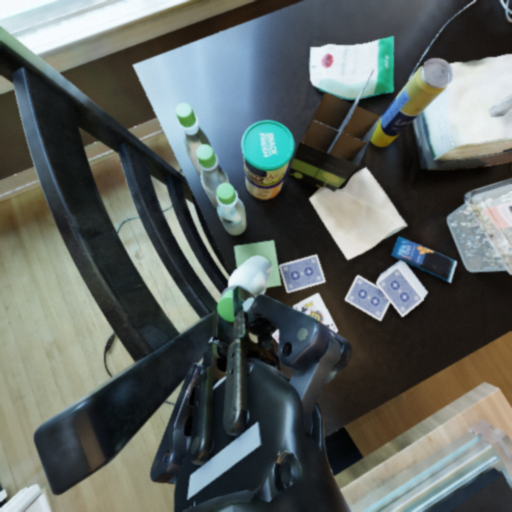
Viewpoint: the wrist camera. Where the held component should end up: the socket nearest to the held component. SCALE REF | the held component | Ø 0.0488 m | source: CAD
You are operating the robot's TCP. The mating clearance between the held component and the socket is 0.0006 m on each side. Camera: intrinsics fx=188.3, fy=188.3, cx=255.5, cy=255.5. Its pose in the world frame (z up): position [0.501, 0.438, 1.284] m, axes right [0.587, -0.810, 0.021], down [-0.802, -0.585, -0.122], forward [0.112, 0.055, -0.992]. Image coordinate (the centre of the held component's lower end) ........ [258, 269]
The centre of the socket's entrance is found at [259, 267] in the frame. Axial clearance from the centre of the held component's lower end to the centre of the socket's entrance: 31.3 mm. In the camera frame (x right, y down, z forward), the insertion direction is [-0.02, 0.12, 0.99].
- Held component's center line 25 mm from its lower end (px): [255, 272]
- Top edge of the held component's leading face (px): [257, 255]
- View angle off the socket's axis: 4.2°
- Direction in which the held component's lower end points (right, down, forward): [0.17, -0.15, 0.97]
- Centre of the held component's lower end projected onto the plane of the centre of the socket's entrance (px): [257, 270]
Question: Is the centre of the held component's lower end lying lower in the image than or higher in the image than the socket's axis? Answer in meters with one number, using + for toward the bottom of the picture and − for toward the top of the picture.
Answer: 0.005
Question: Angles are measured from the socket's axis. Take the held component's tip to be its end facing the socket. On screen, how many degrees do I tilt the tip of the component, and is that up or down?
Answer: 15.6°, down
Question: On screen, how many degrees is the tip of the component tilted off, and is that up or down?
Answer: 15.6°, up
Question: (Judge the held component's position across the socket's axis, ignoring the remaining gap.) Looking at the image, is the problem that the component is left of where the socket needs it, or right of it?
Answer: It's left of it.
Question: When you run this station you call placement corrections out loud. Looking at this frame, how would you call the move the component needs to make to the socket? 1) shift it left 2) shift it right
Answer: 2
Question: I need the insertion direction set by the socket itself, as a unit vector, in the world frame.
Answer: [0.00, 0.00, -1.00]
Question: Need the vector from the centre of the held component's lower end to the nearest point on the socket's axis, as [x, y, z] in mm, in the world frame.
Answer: [6.4, 0.0, 0.0]
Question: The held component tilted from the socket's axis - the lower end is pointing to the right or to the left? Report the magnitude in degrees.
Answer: Right, 10.7°
